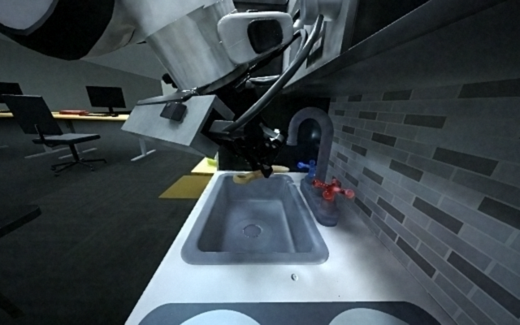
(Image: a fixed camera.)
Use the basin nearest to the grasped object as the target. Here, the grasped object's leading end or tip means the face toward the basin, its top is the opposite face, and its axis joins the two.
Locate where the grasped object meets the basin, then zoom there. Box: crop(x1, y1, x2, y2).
crop(140, 70, 370, 300)
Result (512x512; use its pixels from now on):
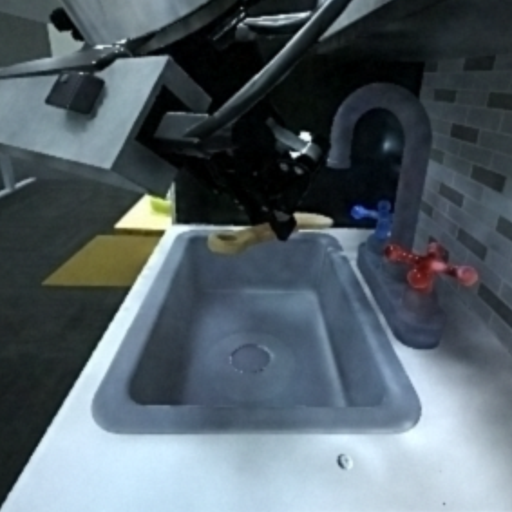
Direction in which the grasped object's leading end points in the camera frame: [-0.12, 0.97, 0.23]
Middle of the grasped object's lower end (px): (279, 232)
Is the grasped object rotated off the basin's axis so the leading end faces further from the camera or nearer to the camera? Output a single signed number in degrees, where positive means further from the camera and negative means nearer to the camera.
-6.8
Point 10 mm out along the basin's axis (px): (258, 280)
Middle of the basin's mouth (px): (258, 291)
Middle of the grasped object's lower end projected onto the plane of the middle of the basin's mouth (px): (276, 279)
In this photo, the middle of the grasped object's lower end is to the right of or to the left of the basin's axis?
Right
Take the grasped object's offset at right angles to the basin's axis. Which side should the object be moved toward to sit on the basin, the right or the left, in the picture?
left
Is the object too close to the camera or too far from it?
Too far
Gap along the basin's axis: 47 mm
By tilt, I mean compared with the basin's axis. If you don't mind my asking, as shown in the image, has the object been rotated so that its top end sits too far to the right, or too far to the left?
Its top end sits 4.4° too far to the right.
